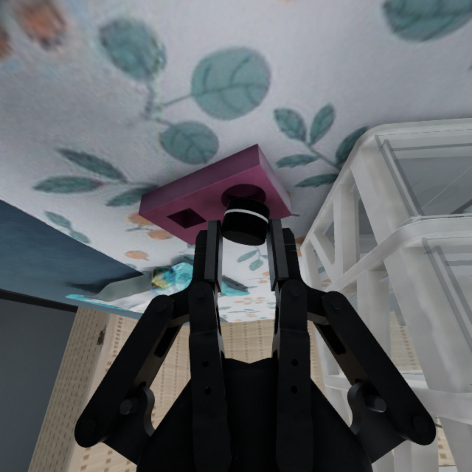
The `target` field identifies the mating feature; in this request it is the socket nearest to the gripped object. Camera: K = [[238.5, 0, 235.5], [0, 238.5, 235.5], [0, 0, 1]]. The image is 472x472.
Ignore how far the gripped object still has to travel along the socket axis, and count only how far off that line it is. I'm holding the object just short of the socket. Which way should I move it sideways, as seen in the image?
Left.

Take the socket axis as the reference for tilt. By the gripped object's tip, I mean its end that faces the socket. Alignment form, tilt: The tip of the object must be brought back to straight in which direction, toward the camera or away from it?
The tip must be brought back 10° away from the camera.

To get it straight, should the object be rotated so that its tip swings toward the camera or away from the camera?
Away from the camera

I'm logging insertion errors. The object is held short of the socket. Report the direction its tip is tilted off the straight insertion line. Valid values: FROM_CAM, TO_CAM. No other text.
TO_CAM

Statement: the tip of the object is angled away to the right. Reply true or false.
true
